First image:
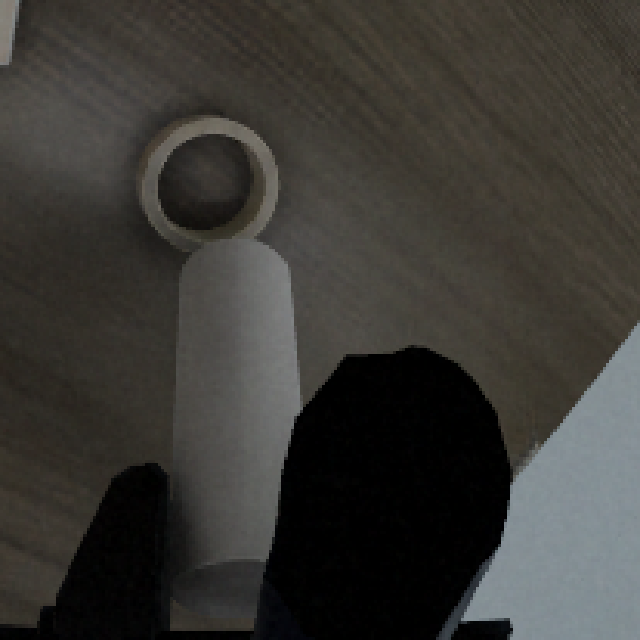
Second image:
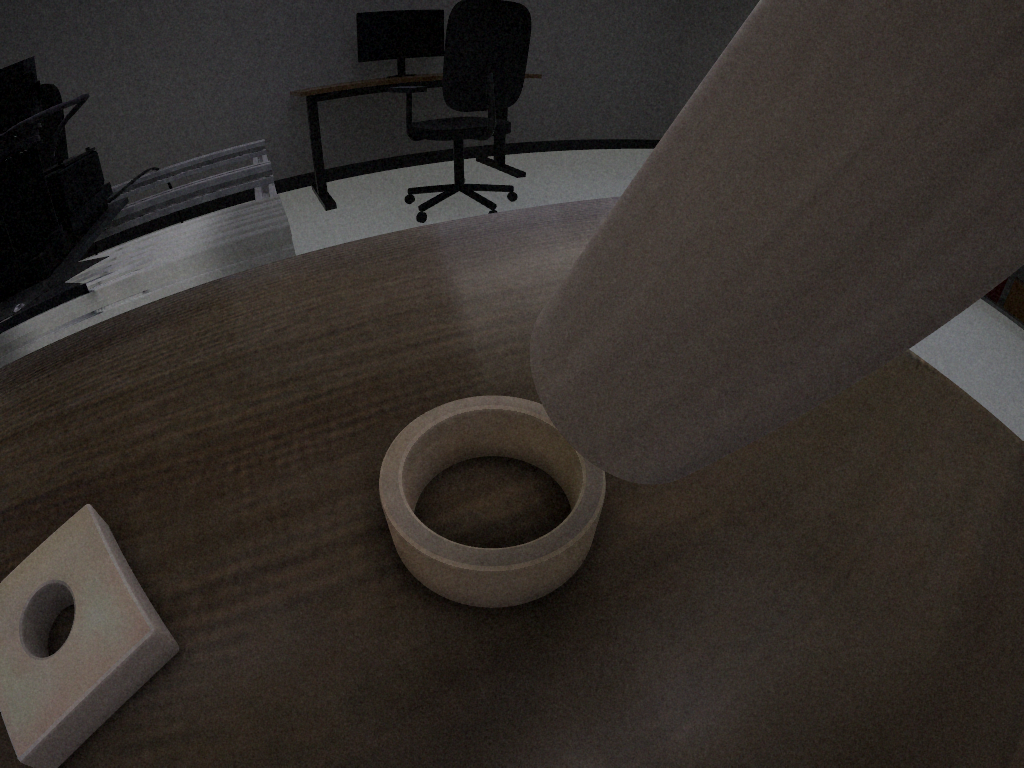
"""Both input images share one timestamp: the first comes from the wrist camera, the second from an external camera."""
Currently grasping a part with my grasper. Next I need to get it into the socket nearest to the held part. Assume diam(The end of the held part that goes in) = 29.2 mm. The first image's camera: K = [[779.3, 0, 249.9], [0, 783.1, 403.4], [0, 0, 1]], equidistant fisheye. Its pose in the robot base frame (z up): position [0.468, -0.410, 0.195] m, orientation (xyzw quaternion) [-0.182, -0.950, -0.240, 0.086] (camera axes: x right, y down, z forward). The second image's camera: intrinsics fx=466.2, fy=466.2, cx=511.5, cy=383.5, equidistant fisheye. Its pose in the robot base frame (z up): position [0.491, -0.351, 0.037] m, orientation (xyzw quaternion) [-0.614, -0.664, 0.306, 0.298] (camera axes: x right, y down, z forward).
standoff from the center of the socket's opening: 27 mm
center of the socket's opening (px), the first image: [212, 188]
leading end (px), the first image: [235, 279]
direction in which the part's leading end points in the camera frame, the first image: [-0.02, -0.79, 0.62]
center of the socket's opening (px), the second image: [492, 467]
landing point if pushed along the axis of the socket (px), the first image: [214, 254]

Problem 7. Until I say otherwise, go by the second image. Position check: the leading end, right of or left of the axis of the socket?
right
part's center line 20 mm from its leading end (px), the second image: [734, 286]
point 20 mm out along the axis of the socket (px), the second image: [490, 379]
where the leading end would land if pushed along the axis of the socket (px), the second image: [601, 500]
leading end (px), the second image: [632, 377]
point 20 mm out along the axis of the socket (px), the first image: [227, 201]
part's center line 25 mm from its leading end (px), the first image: [236, 348]

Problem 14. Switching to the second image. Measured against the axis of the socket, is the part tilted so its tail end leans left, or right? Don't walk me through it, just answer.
right

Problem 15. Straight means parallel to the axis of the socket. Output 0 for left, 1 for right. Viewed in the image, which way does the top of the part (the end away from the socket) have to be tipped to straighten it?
0

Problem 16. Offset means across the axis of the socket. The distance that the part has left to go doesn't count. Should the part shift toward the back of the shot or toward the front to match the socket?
Toward the back
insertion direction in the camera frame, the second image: [-0.02, 0.77, 0.63]

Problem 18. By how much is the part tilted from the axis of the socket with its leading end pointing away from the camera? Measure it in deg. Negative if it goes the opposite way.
19

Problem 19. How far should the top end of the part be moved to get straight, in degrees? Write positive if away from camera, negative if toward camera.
+19°
